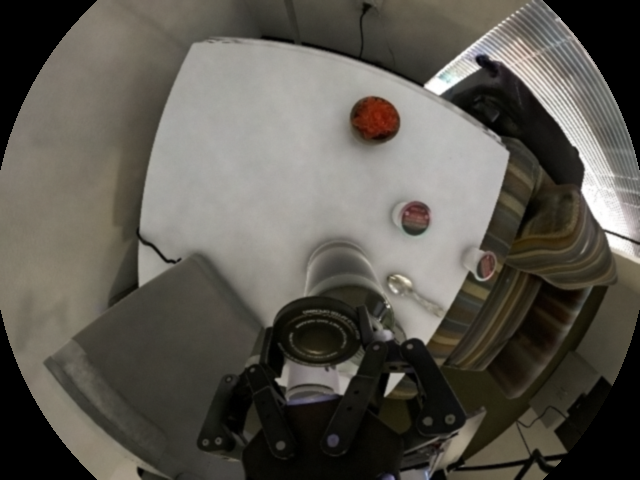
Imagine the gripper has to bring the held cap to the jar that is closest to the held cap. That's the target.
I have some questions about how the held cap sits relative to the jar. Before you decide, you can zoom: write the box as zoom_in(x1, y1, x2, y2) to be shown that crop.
zoom_in(190, 180, 420, 410)
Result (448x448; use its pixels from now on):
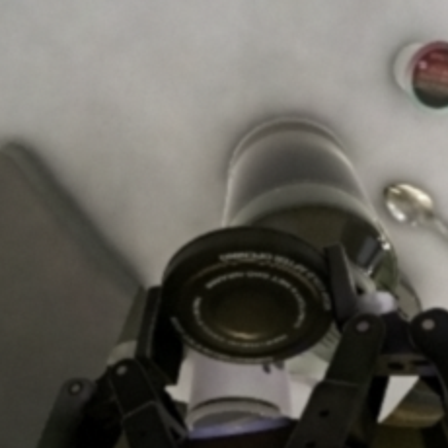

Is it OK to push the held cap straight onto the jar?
No. Tilt the held cap's rear end 6 degrees toward the camera, pivoting on its leading end. Shift the held cap 24.6 mm right and 24.9 mm away from the camera. Then slide it straight on.

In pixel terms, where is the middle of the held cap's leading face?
(249, 295)

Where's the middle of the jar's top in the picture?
(313, 330)

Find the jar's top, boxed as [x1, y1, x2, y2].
[241, 273, 384, 376]

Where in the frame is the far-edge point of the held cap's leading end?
(256, 349)

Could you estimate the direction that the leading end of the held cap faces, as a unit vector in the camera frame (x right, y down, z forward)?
[0.01, -0.36, 0.93]

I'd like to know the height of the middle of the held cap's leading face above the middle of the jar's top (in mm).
4.4 mm

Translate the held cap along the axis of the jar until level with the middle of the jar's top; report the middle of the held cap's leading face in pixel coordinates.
(250, 288)

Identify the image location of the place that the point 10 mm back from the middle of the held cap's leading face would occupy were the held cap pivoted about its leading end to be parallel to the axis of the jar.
(249, 312)
